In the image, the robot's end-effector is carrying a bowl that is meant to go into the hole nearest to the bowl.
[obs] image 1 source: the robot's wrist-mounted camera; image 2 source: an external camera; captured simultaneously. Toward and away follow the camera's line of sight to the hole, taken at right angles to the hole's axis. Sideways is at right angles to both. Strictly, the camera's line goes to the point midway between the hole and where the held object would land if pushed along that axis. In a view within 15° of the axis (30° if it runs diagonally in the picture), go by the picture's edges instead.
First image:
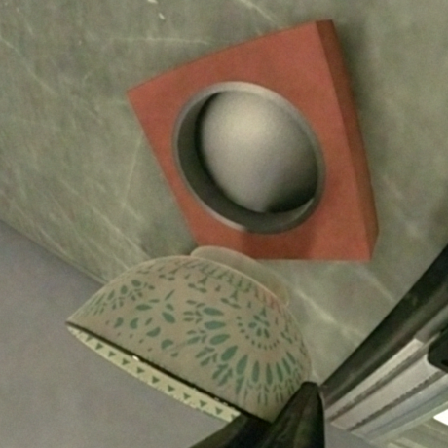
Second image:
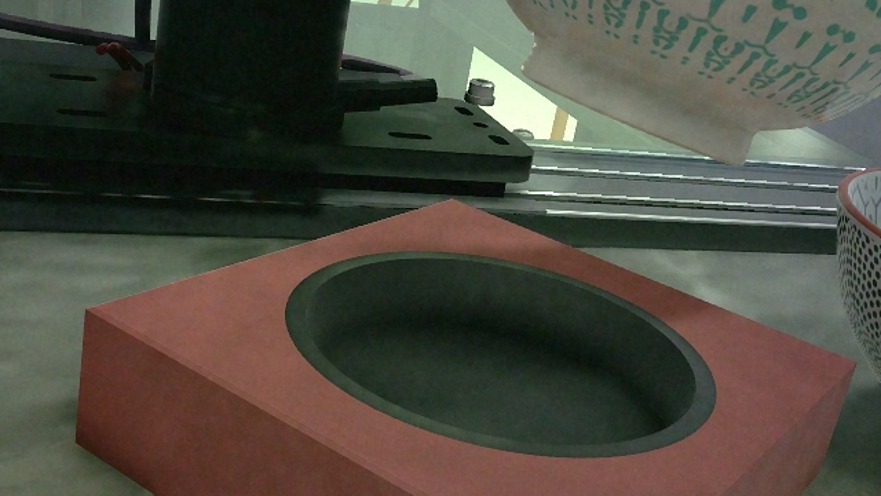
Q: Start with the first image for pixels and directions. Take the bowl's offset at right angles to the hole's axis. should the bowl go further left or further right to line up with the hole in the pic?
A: further left

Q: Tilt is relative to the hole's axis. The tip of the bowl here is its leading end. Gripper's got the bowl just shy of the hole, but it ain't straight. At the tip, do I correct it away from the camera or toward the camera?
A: Away

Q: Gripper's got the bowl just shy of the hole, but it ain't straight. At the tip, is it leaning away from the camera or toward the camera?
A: Toward

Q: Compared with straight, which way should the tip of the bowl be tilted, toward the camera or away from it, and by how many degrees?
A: Away from the camera, 12°

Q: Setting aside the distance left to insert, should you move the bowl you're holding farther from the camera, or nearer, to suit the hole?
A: Nearer

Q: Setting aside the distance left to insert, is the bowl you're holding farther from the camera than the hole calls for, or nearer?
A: Farther

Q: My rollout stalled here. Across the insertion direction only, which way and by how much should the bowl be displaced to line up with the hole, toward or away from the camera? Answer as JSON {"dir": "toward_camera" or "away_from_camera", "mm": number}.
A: {"dir": "toward_camera", "mm": 24}
